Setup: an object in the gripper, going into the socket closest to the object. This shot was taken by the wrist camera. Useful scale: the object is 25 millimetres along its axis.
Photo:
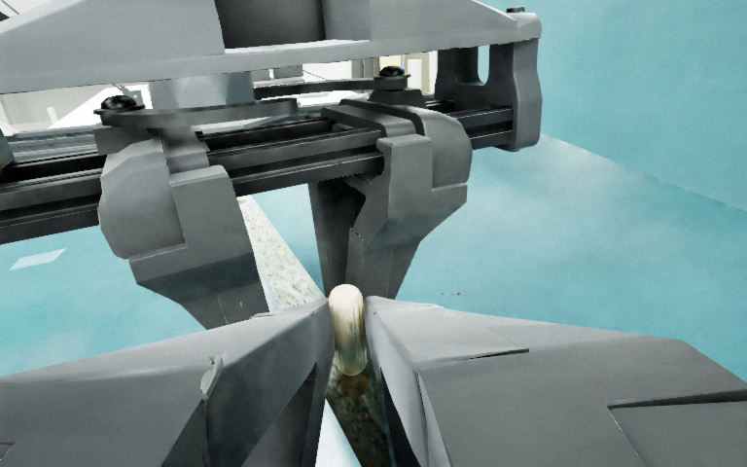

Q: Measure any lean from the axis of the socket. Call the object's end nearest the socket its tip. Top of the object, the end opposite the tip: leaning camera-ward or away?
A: Camera-ward

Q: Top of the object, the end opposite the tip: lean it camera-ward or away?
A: Away

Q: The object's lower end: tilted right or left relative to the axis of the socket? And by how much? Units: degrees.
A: 0°

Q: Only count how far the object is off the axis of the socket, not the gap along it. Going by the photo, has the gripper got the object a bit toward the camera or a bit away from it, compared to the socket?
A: A bit away from the camera, 5.1 mm.

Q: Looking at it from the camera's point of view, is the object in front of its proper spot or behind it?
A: behind
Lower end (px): [351, 366]
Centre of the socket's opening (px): [354, 384]
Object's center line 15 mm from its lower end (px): [347, 323]
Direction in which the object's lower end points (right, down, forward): [0.04, 0.85, 0.52]
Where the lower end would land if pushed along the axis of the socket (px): [352, 370]
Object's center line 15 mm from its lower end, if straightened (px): [347, 318]
